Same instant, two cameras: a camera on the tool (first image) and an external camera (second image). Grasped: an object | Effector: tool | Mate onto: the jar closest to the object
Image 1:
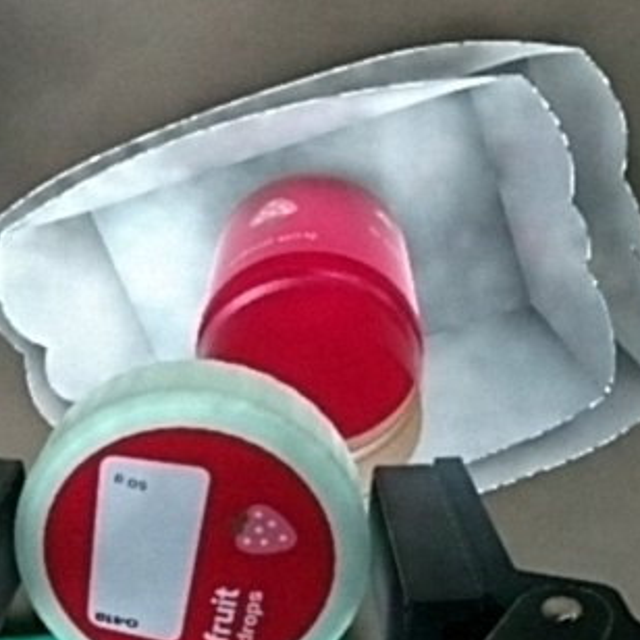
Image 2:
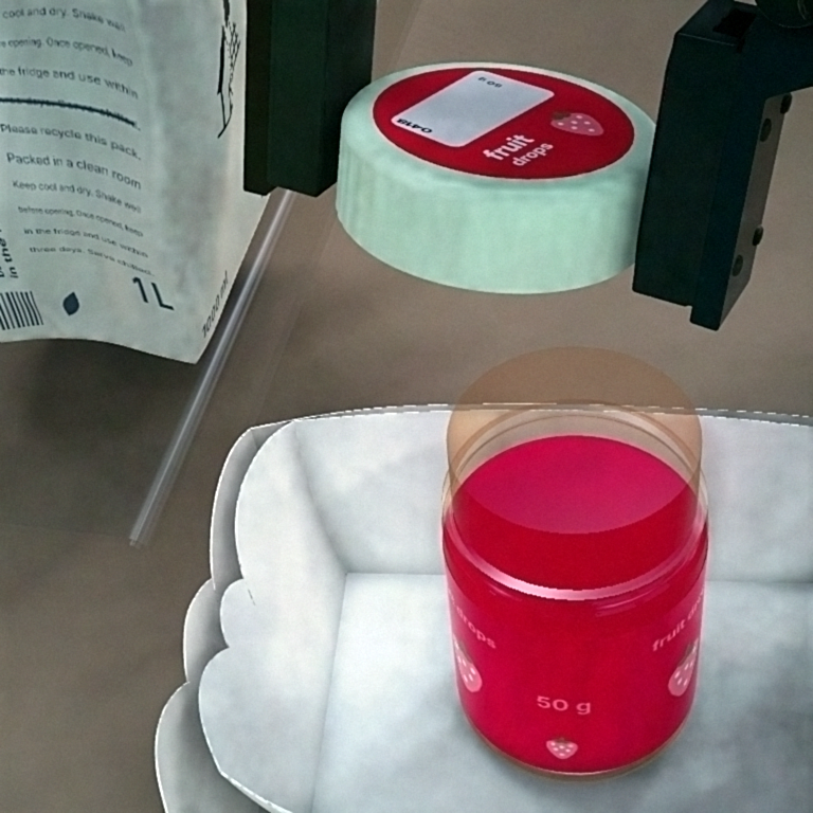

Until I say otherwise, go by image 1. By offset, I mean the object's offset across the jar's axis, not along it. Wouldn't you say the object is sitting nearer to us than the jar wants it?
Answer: Yes
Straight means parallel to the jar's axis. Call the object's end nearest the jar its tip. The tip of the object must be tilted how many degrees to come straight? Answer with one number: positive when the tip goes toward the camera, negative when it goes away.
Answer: +15°
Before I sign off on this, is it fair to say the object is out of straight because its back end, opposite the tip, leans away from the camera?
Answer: No
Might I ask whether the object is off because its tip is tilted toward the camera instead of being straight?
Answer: No
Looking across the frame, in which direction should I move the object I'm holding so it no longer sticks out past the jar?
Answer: To the right.
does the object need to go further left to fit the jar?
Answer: no
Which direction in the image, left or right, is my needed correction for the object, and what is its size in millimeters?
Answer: Right, 18.9 mm
